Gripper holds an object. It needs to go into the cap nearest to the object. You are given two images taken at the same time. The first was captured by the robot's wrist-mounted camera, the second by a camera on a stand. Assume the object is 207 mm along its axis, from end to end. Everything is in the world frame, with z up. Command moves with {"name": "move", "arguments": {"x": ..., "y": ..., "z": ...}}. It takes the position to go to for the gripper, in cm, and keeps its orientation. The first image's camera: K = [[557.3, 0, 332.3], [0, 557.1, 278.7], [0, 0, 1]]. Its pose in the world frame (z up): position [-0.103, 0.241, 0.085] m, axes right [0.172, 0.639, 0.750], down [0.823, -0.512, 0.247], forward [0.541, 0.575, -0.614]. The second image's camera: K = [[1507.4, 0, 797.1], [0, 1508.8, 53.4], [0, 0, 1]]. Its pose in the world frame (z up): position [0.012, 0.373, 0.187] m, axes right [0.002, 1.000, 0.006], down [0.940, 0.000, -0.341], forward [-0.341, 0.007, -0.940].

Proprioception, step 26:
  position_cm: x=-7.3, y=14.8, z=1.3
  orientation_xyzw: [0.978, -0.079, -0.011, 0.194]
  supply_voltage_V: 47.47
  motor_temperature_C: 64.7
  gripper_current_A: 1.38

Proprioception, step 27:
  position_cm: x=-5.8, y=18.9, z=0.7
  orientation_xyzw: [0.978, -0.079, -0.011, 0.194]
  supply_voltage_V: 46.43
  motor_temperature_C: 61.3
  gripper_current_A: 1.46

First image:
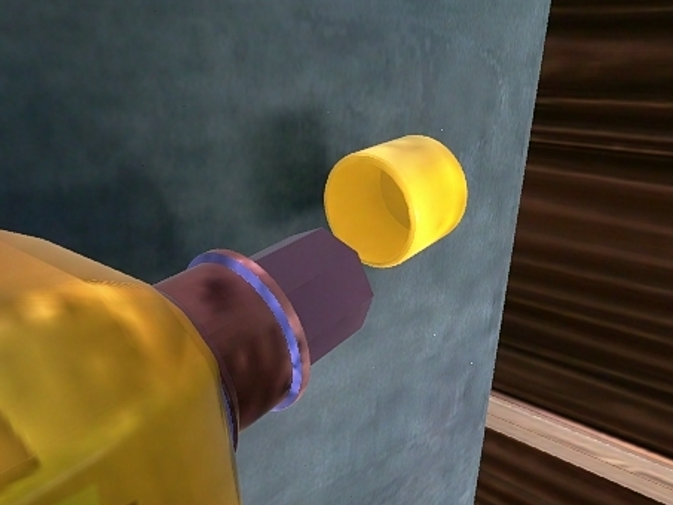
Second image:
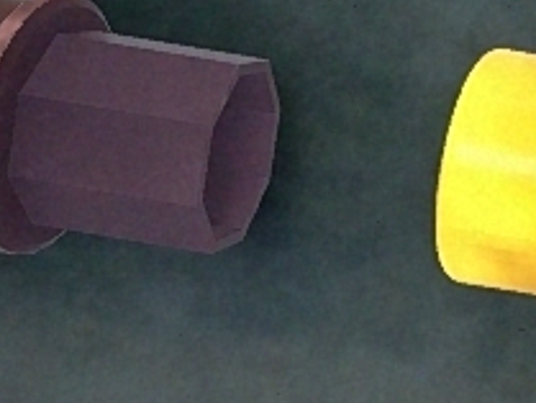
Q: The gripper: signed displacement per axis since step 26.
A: x=1.5, y=4.1, z=-0.6

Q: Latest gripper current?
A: 1.46 A
